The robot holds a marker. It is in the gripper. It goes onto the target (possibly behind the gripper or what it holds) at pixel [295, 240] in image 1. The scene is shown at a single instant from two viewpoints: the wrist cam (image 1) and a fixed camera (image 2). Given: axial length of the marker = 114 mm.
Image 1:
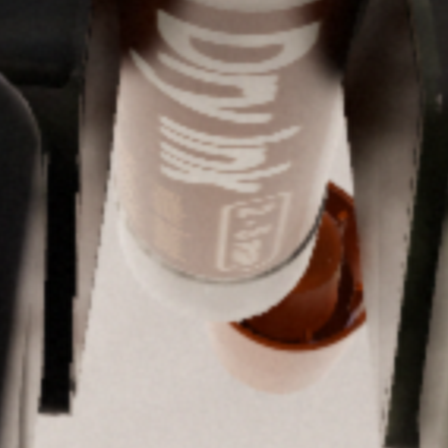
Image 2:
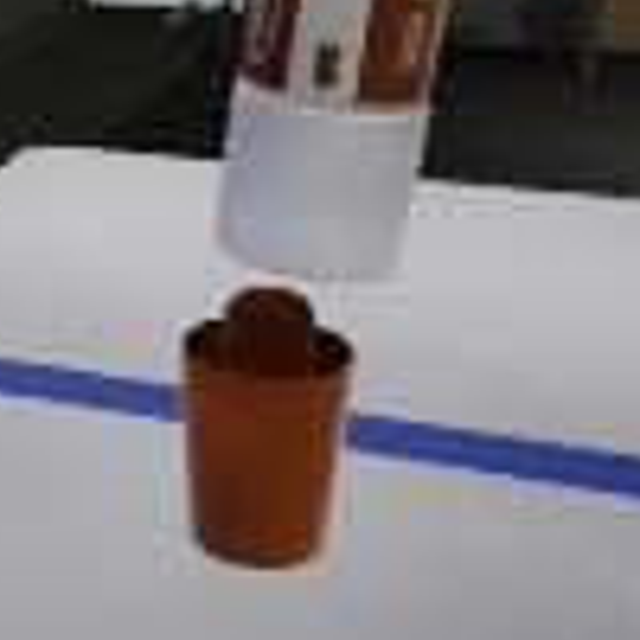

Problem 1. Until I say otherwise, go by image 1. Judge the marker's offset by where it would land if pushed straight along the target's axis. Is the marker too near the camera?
Yes
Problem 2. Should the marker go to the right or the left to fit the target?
It should go to the right.
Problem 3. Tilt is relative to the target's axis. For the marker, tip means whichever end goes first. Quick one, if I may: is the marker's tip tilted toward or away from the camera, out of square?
Away
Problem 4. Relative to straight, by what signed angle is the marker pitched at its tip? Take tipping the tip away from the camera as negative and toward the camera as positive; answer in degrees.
-5°
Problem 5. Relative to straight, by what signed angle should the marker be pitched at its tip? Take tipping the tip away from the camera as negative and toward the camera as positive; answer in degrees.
+5°
